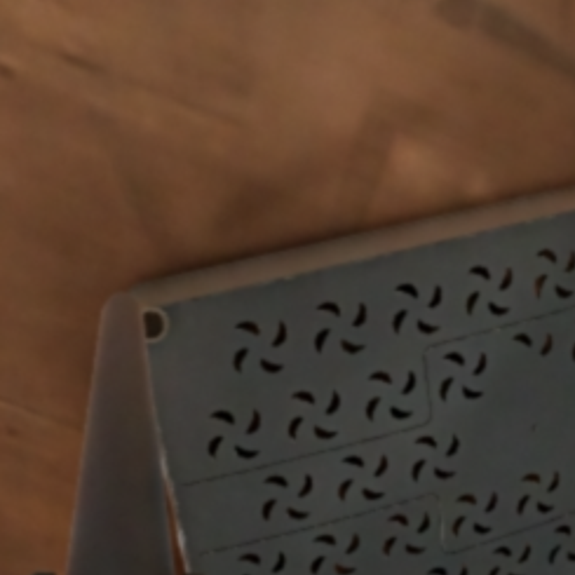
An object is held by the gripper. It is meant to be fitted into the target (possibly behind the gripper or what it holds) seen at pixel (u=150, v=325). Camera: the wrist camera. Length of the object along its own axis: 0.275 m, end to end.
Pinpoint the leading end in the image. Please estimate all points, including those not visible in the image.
(121, 307)
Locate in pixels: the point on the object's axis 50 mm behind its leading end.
(121, 333)
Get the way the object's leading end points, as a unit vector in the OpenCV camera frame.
[0.01, -0.17, 0.99]
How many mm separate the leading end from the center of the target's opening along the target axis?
Unclear from nearly end-on: probably 31 to 68 mm. A look from the side would settle it.
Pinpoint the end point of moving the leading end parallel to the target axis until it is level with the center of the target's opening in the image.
(120, 291)
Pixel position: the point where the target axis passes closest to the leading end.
(155, 343)
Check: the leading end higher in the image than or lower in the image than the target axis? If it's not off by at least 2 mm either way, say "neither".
higher
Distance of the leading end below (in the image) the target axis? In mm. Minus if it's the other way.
-15.3
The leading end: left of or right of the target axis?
left
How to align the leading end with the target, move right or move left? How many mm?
right, 13.8 mm
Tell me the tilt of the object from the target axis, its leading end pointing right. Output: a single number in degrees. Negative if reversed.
1
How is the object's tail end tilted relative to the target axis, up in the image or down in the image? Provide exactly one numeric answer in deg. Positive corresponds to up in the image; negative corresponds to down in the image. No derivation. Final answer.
1
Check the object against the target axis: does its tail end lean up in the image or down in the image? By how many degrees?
up, 1°
